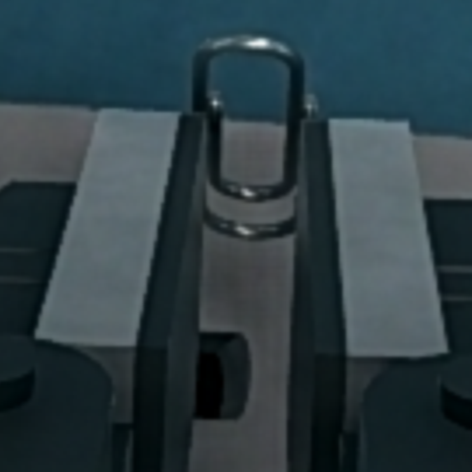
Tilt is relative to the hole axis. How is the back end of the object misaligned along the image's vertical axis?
Tilted up

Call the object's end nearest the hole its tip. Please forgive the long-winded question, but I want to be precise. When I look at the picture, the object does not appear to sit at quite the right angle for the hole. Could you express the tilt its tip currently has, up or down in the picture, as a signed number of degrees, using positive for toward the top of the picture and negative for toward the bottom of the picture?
-17°

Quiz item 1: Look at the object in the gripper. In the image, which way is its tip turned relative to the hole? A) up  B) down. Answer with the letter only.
B

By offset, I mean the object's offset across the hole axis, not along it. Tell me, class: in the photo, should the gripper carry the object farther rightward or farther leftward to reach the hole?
It should carry it farther leftward.

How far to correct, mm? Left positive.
6 mm

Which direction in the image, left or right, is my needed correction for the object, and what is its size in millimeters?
Left, 6 mm

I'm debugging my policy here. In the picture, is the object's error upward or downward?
Upward

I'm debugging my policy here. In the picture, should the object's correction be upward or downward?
Downward

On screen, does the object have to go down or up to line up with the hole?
Down

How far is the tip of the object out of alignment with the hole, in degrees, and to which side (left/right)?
6 degrees, right
